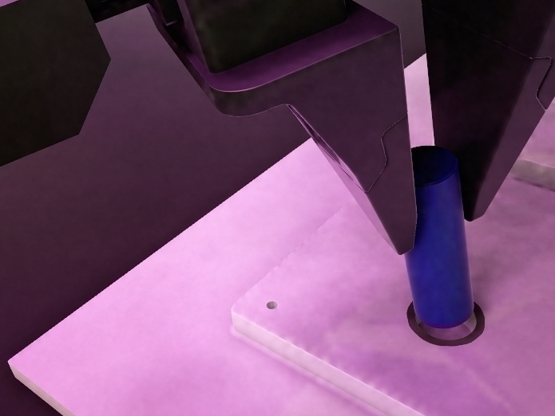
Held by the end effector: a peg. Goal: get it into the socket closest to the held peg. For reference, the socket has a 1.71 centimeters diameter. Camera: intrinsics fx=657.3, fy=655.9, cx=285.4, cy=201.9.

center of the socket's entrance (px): [445, 317]
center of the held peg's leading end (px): [443, 307]
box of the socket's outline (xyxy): [415, 296, 476, 339]
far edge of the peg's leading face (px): [445, 286]
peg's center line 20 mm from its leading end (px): [436, 255]
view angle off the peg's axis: 42°
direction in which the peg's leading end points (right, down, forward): [0.24, 0.77, 0.59]
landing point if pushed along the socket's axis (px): [442, 325]

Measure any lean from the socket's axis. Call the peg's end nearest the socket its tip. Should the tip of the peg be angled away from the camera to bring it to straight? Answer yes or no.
no

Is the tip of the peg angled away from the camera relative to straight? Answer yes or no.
yes

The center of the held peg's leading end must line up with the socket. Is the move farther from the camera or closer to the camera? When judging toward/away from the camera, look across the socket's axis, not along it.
farther

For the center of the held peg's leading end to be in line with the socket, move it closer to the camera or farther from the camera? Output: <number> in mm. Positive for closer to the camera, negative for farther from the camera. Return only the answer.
-3.2

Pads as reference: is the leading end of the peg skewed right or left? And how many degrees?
0°

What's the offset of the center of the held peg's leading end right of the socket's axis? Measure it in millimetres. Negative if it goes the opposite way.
-0.8

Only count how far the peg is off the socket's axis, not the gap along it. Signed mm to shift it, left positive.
-0.8 mm

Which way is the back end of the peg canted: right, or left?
It's canted left.

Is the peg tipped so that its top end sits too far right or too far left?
left
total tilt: 10°
